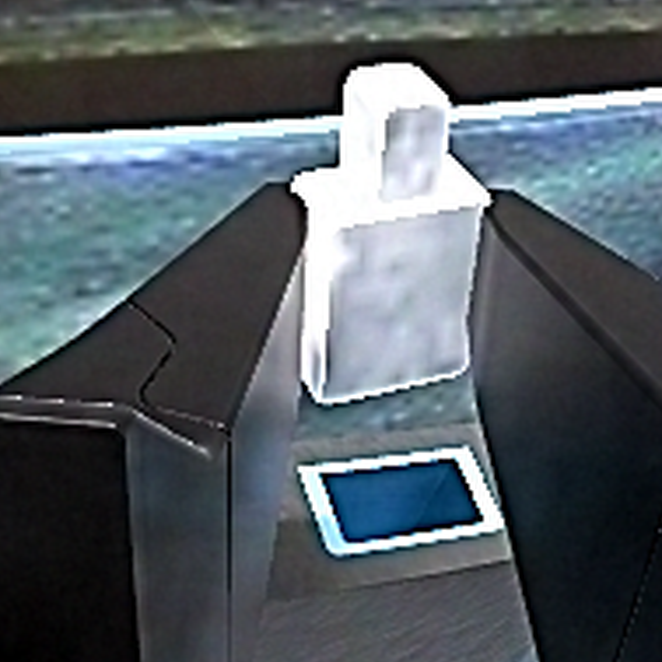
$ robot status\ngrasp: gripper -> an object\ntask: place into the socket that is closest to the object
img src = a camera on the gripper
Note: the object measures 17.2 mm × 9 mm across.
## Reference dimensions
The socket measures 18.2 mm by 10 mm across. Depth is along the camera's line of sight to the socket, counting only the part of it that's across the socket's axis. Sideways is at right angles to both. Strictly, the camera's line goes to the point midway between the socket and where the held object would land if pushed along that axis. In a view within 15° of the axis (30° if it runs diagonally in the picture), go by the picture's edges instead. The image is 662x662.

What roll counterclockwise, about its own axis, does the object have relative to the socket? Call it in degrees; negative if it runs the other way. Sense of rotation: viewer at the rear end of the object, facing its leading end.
+2

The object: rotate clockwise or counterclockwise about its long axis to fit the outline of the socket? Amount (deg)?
2° clockwise

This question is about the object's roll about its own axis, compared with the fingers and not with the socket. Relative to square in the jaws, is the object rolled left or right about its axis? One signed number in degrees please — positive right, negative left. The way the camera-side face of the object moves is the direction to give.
+21

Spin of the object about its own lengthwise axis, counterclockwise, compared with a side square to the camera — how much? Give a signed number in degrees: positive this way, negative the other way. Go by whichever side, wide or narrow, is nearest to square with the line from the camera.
+27

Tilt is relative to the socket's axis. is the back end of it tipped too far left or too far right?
left

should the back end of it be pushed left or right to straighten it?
right

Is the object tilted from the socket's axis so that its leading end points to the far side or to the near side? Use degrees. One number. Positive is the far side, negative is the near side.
-4

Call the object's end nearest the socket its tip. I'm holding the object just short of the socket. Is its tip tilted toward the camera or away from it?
Toward the camera.

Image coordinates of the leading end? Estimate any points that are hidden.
(376, 366)

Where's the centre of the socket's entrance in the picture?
(403, 499)

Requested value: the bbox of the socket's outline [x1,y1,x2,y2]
[318, 456, 486, 545]

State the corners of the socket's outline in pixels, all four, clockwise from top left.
(318, 473), (455, 456), (486, 522), (345, 545)

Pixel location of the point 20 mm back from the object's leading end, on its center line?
(393, 200)

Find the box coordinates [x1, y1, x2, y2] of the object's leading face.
[283, 326, 470, 410]

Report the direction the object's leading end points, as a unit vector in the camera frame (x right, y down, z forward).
[-0.05, 0.92, 0.39]

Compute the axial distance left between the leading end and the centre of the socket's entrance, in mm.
21

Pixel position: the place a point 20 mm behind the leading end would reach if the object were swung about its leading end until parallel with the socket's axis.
(438, 225)

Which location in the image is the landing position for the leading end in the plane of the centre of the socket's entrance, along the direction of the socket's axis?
(324, 480)
